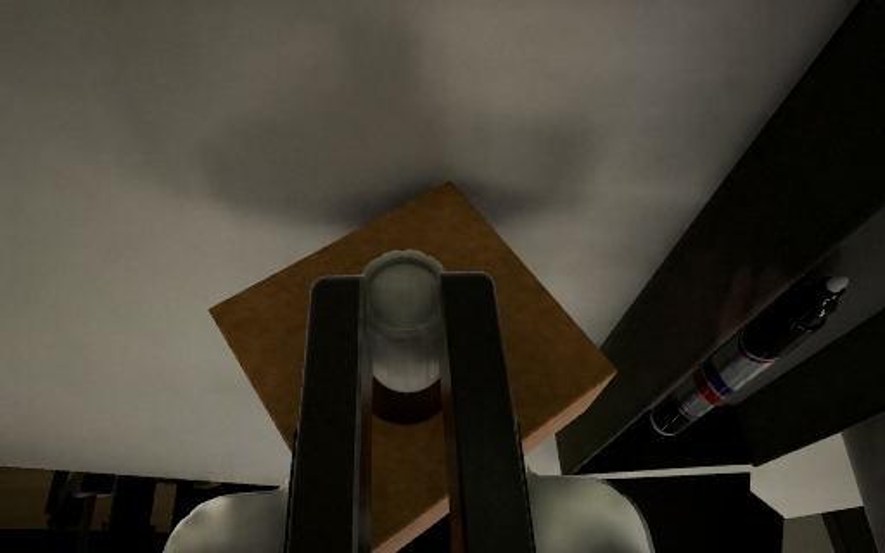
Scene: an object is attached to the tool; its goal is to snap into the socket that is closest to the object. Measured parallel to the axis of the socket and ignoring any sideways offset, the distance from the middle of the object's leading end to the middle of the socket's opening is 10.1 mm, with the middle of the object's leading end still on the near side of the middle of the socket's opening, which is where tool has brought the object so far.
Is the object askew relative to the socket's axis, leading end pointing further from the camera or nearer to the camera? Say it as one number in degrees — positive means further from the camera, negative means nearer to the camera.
6
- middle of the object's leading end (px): (407, 352)
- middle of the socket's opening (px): (405, 374)
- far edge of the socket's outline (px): (405, 327)
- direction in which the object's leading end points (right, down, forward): [-0.04, 0.40, 0.91]
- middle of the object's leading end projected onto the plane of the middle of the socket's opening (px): (407, 373)
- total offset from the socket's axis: 0.5 mm
